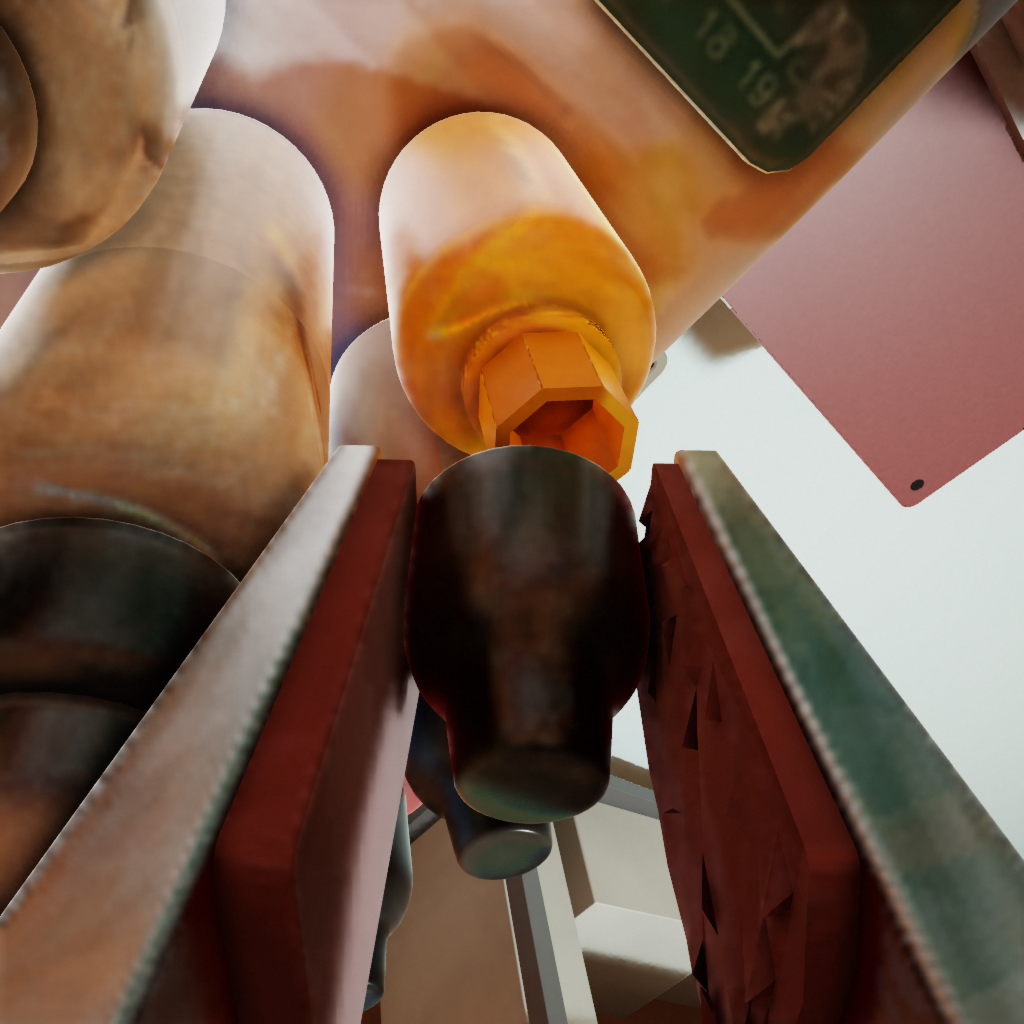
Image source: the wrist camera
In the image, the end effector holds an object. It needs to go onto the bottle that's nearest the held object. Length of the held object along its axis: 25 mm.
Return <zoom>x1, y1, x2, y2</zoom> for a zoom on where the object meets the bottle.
<zoom>230, 250, 810, 830</zoom>
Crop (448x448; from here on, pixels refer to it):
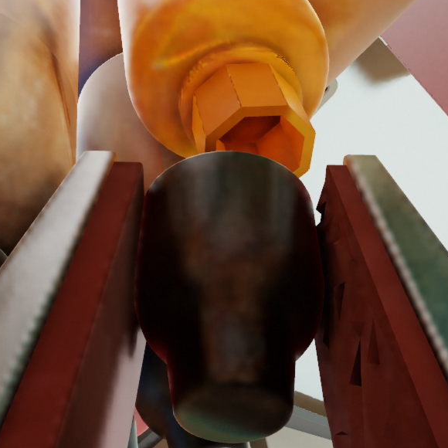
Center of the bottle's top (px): (259, 154)
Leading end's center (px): (227, 216)
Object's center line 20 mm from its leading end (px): (228, 367)
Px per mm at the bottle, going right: 7.9
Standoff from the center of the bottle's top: 0.0112 m
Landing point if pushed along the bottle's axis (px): (211, 159)

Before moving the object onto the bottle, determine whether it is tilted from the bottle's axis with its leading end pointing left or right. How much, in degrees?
Right, 9.9°

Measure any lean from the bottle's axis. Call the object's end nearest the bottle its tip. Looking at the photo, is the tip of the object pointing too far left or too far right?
It's pointing too far right.

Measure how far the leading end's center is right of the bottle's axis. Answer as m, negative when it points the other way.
-0.0059

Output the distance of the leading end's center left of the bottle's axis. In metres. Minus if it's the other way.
0.0059
